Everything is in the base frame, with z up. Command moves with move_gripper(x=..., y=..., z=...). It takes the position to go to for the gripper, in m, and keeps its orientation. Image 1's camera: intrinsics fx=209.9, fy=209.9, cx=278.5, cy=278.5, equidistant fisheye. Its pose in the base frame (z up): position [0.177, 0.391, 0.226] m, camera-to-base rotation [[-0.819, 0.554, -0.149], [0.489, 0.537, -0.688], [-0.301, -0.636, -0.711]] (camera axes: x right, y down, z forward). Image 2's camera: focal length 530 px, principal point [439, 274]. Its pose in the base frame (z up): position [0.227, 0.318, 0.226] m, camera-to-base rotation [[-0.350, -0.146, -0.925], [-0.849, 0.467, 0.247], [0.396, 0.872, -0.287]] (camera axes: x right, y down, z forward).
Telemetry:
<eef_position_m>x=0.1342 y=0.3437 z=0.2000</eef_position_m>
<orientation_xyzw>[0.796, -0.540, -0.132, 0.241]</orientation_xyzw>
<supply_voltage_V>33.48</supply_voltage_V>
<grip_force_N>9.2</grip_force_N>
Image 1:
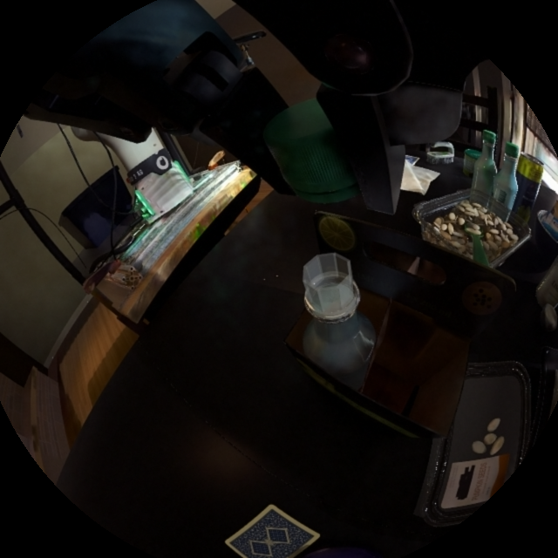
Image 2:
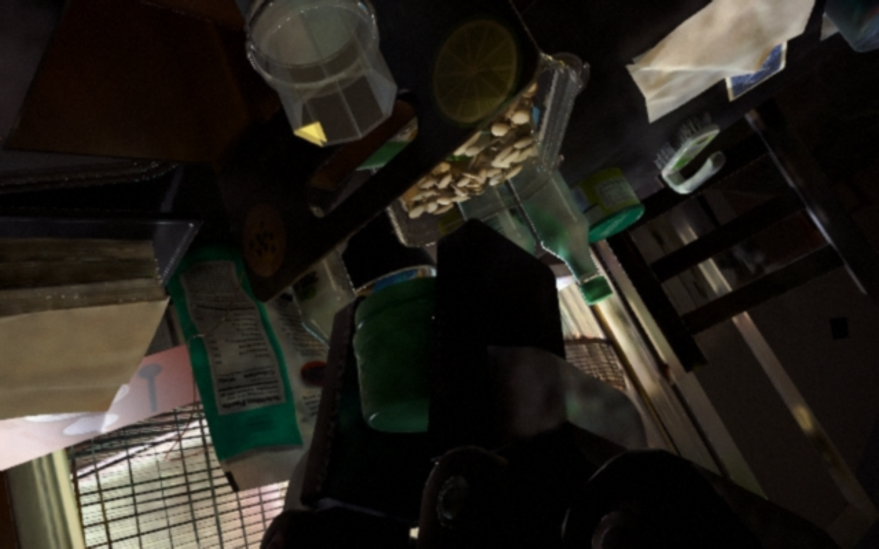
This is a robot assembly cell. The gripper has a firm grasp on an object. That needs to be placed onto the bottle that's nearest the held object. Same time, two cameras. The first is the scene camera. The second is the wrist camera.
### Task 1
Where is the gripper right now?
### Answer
x=0.1342 y=0.3437 z=0.2000
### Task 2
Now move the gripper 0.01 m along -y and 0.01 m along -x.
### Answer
move_gripper(x=0.1242, y=0.3337, z=0.2000)
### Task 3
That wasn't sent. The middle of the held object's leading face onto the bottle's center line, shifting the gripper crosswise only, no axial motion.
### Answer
move_gripper(x=0.1413, y=0.3401, z=0.2000)
